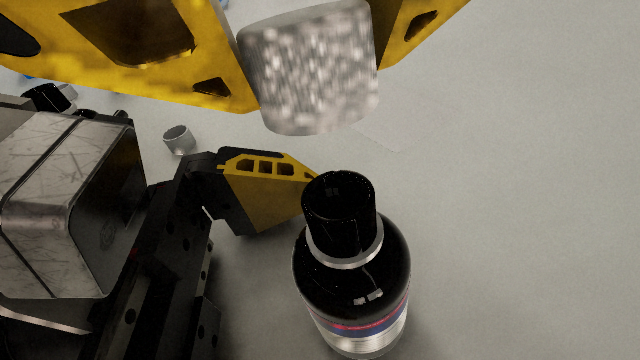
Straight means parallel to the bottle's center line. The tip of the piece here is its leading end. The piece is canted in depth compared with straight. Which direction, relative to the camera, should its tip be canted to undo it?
Away from the camera
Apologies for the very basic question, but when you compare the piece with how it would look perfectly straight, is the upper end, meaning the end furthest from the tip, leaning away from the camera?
Yes
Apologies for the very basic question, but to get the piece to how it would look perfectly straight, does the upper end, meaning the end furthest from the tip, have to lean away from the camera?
No
